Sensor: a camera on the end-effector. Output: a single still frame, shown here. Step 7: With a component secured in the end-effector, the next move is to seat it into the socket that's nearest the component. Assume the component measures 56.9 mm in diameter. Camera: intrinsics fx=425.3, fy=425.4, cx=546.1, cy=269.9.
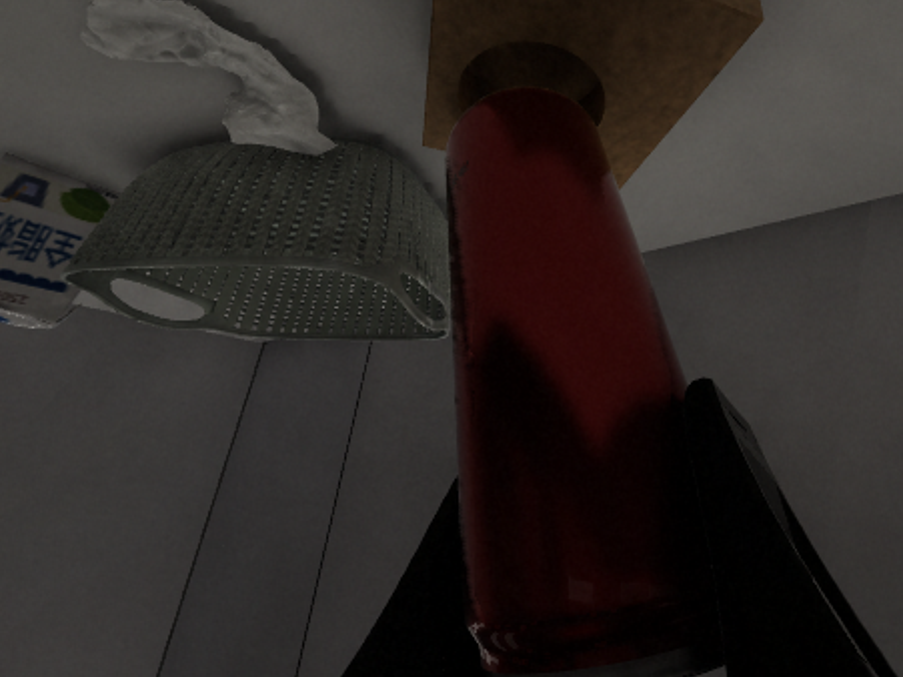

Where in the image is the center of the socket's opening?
(531, 106)
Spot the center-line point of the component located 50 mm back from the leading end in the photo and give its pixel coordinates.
(541, 247)
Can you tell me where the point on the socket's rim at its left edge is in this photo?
(457, 97)
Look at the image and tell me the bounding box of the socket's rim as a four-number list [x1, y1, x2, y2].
[457, 41, 604, 153]
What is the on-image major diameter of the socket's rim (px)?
149 px
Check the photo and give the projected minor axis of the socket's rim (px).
111 px
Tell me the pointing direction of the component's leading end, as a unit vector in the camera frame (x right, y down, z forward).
[-0.16, -0.82, 0.55]
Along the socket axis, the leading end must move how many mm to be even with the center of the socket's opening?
17.7 mm
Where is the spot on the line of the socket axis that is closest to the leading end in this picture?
(528, 142)
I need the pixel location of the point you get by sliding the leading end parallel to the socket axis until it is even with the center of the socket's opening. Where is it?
(524, 108)
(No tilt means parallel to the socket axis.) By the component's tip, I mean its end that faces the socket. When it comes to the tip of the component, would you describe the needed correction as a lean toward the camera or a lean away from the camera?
Toward
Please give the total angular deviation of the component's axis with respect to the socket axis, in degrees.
16.1°
